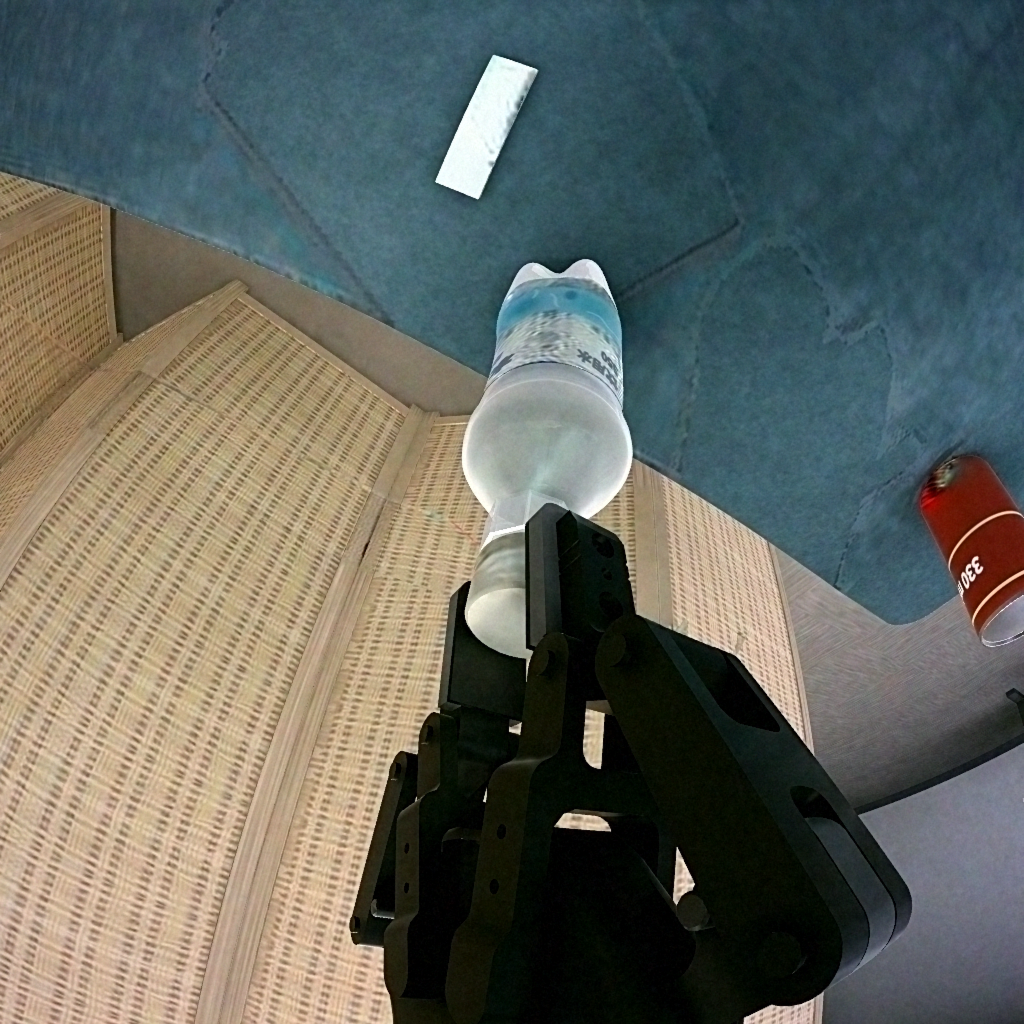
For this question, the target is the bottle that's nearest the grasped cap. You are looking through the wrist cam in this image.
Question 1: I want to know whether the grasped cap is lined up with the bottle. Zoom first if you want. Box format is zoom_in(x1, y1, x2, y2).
zoom_in(420, 450, 620, 650)
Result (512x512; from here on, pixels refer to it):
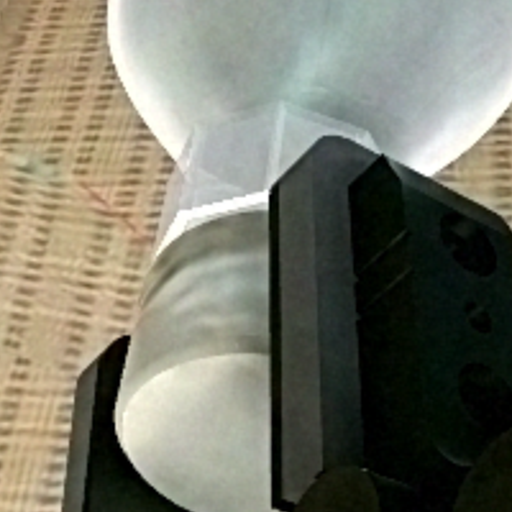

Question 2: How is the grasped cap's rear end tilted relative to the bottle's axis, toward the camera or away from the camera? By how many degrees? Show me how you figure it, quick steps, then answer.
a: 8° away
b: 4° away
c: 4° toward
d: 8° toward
If it were straight, the grasped cap would be seen about 52° from end-on
It's seen about 48° from end-on
Its rear end leans 52 - 48 = 4° toward the camera, so its leading end points away from the camera
Final answer: c

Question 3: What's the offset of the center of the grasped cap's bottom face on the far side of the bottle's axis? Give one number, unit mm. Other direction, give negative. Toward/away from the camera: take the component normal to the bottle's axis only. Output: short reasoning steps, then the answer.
Leading end at (290, 322), bottle at (271, 276)
Gap along the axis ≈ 5.1 mm
Pushed straight on, it lands at (294, 284)
Its miss has a component of 5.1 px away from the camera
Scale that way ≈ 5.97 px/mm
Offset = 5.1 / 5.97 = 0.9 mm
Final answer: 0.9
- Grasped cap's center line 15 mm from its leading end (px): (272, 436)
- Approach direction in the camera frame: [0.12, -0.71, 0.70]
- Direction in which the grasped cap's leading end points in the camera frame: [0.14, -0.65, 0.75]
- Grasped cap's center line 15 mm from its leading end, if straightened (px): (275, 443)
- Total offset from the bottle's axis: 2.6 mm
